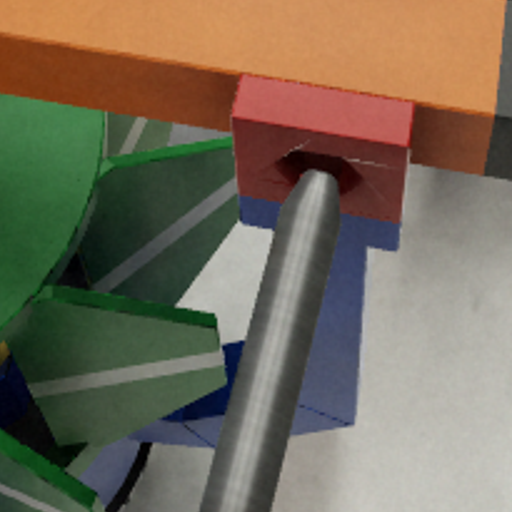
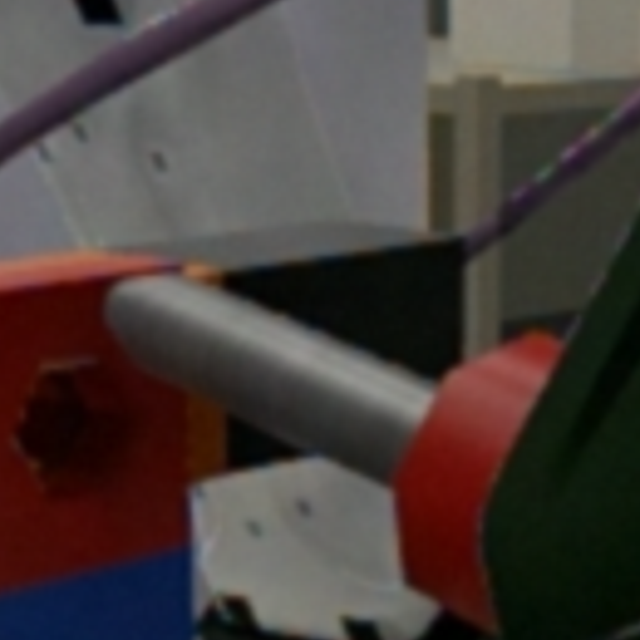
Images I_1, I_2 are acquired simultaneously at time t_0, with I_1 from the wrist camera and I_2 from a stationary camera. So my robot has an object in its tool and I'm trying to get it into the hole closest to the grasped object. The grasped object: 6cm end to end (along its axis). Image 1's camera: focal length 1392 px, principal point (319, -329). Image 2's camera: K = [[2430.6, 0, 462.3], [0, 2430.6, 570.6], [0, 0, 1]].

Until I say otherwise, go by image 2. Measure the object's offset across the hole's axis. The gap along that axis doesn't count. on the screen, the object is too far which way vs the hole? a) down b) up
b
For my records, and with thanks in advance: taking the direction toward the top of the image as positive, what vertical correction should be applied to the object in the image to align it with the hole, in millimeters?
-7.7 mm
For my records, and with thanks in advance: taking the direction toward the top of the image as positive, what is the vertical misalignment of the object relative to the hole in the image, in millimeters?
+7.7 mm
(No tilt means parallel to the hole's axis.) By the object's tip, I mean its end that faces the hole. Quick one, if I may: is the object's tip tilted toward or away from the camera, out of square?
Away
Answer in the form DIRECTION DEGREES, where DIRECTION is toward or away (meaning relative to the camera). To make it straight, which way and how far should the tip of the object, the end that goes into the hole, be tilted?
toward 2
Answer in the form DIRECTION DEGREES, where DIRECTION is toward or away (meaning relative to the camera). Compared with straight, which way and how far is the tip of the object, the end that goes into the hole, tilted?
away 2
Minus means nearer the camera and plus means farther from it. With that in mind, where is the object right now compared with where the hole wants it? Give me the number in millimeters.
-1.3 mm
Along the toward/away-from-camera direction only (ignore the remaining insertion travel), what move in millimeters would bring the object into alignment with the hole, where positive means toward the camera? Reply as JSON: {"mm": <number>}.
{"mm": -1.3}
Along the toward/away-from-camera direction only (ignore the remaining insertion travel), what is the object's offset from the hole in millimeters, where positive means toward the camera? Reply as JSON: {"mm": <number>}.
{"mm": 1.3}
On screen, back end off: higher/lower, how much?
Lower, 9°
